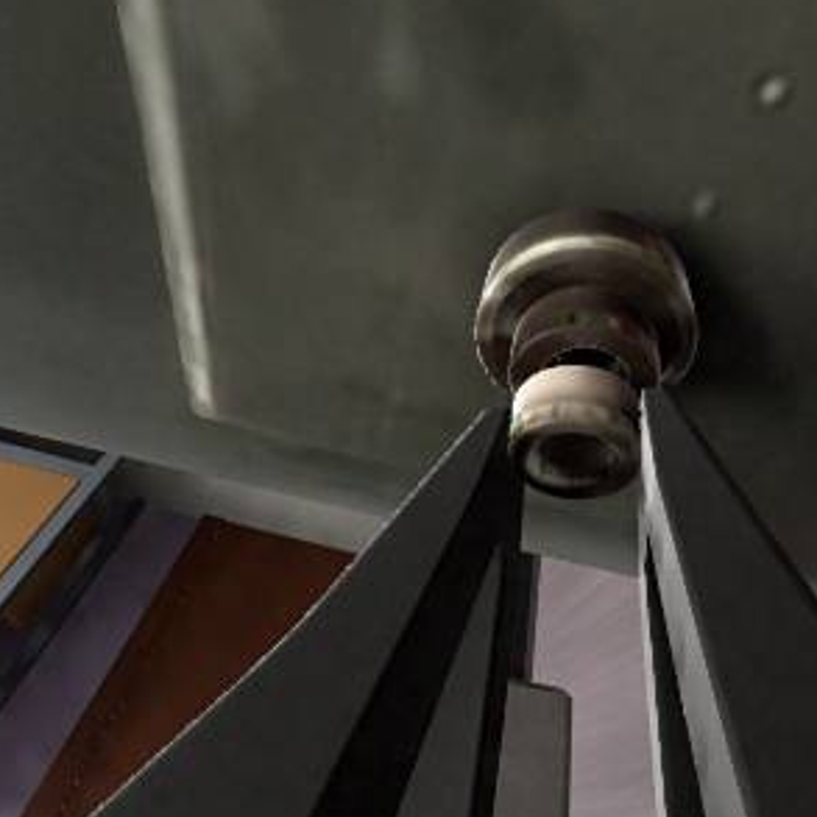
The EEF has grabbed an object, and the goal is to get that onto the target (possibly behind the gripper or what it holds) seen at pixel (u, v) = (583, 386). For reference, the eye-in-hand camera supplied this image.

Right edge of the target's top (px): [662, 387]
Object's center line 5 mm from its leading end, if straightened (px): [577, 438]
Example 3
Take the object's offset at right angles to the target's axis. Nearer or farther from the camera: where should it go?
nearer
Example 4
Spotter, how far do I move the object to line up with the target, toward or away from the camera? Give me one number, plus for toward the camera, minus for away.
+2.9 mm
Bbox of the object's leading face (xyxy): [515, 360, 642, 447]
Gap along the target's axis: 0.9 mm
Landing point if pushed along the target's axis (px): [578, 402]
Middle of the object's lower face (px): [578, 407]
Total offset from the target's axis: 3.0 mm
